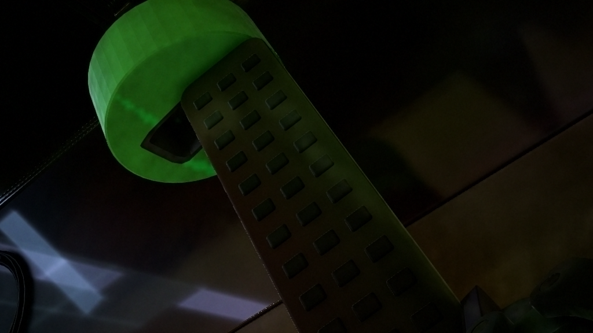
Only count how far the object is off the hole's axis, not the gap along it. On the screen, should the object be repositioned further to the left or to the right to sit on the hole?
It should be repositioned further to the left.
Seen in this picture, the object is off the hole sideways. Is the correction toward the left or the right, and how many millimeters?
Toward the left, 18.6 mm
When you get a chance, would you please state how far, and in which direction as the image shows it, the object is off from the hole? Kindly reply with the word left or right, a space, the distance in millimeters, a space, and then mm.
right 18.6 mm
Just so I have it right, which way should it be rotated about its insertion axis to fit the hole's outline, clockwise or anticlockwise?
Anticlockwise
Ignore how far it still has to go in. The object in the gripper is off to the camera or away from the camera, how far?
To the camera, 16.6 mm.
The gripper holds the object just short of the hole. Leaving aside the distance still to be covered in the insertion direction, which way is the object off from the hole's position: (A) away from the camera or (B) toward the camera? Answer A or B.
B
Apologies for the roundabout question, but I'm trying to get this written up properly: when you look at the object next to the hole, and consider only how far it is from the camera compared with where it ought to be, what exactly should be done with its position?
Move it farther from the camera
